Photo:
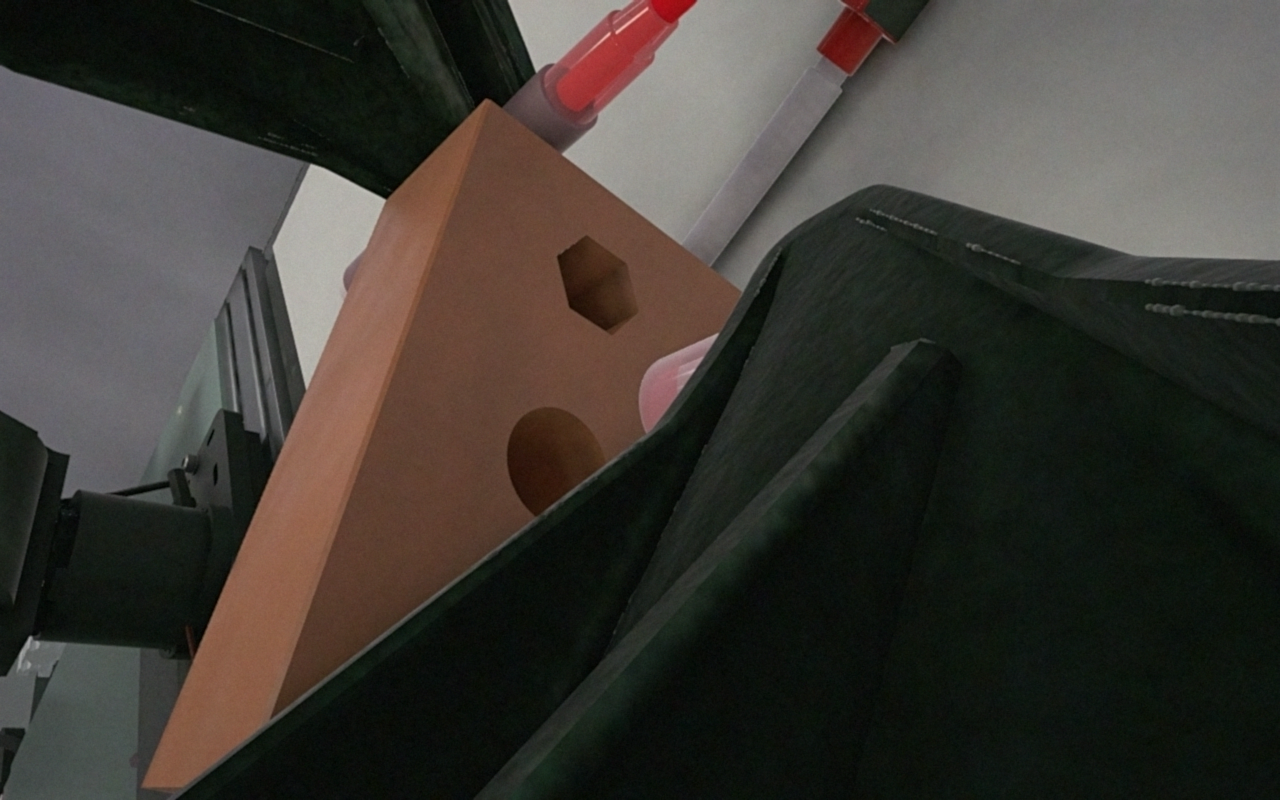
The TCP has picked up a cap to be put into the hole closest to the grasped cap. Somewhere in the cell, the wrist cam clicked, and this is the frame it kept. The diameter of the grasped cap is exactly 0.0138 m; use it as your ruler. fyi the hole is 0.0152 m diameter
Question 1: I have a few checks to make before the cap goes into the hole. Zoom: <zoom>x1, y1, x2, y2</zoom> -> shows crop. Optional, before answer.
<zoom>400, 260, 760, 620</zoom>
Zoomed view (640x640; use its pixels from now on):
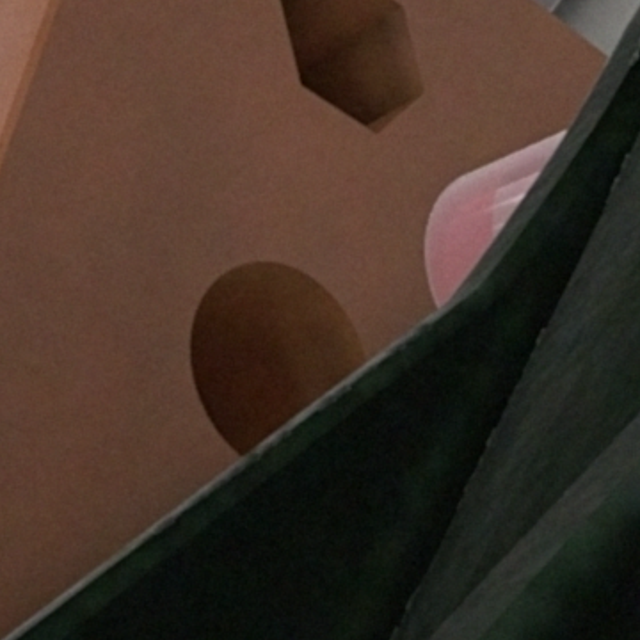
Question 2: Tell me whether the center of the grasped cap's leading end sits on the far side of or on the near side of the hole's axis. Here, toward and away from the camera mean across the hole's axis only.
Far side
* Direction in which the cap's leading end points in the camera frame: [-0.64, 0.27, 0.72]
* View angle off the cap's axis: 46.4 deg
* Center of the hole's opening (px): (283, 367)
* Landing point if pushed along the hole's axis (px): (352, 339)
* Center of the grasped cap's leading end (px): (505, 274)
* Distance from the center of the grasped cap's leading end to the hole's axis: 6.9 mm
